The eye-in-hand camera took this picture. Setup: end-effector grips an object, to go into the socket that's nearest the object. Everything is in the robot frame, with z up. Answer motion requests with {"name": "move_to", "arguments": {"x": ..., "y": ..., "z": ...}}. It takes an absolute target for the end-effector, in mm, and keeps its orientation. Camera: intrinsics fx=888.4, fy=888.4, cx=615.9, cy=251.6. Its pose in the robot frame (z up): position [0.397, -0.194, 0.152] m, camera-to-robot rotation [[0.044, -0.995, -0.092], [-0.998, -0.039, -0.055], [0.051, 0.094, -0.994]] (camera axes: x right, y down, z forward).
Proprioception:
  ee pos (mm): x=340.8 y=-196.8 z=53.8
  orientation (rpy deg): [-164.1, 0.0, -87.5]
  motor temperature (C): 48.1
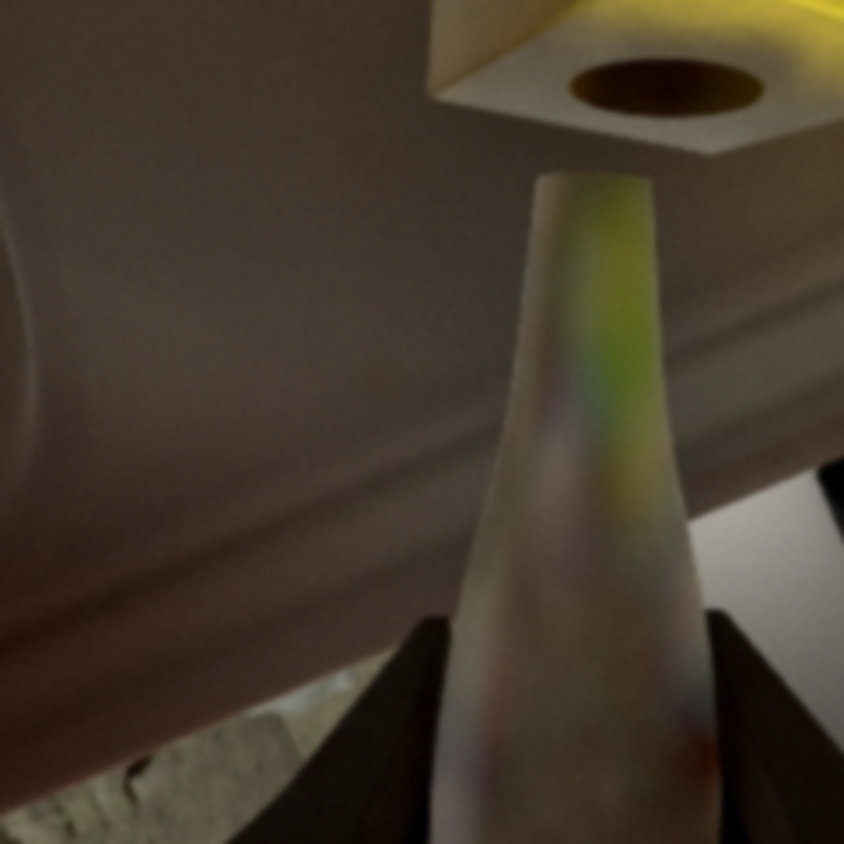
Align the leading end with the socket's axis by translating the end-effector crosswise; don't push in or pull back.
{"name": "move_to", "arguments": {"x": 340.9, "y": -204.0, "z": 54.4}}
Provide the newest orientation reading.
[-164.1, 0.0, -87.5]
